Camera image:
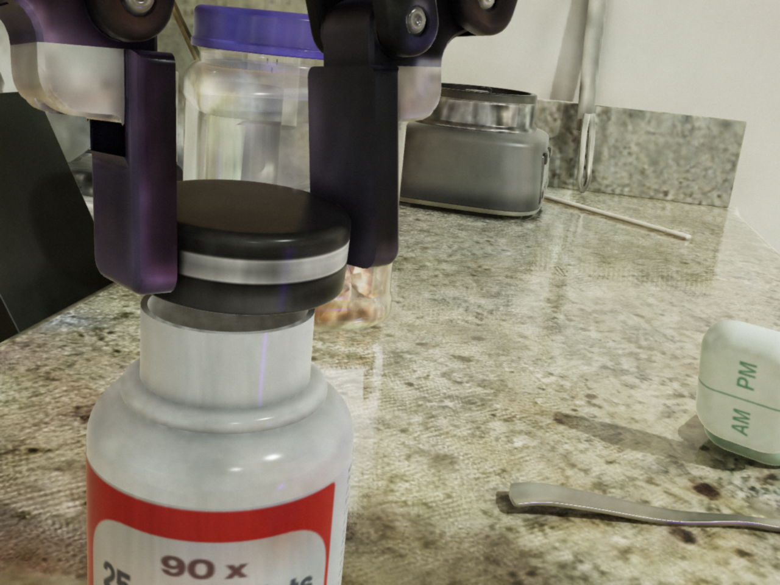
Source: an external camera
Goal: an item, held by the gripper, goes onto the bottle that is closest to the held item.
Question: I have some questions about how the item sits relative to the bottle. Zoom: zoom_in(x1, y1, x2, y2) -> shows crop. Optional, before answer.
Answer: zoom_in(60, 60, 450, 450)
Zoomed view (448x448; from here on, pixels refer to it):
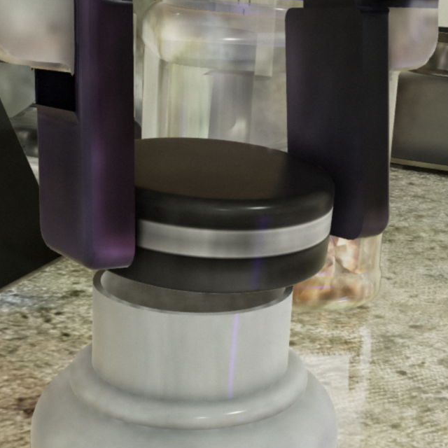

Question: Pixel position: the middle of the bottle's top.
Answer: [194, 280]

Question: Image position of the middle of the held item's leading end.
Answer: [206, 249]

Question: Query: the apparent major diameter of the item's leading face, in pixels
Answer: 245 px

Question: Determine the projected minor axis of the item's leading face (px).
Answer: 82 px

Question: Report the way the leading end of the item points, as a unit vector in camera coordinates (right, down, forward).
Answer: [-0.12, 0.93, 0.34]

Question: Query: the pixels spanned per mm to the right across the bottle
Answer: 6.3

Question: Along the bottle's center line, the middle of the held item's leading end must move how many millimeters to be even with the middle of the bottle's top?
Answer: 3.5 mm

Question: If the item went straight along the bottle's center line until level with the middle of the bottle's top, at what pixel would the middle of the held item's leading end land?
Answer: [206, 268]

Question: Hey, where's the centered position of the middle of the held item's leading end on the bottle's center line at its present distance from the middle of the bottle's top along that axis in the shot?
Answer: [195, 259]

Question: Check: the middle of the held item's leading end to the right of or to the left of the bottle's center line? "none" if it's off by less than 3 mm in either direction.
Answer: none

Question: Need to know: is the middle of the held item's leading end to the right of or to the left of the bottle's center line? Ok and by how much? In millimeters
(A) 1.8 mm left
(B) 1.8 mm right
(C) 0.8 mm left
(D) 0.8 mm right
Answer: B

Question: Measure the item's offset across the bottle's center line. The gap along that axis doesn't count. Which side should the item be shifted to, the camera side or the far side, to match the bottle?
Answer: The camera side, 6.2 mm.

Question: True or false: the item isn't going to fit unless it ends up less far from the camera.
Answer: True

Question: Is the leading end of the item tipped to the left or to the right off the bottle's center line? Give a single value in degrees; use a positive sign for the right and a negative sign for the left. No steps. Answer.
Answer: -1

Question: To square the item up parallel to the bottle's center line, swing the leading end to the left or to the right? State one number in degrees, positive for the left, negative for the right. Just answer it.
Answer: -1

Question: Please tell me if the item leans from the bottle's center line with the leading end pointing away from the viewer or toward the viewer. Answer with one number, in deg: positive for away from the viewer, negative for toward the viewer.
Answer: +3

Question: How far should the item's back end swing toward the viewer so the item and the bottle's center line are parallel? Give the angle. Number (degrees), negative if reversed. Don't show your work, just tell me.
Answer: -3
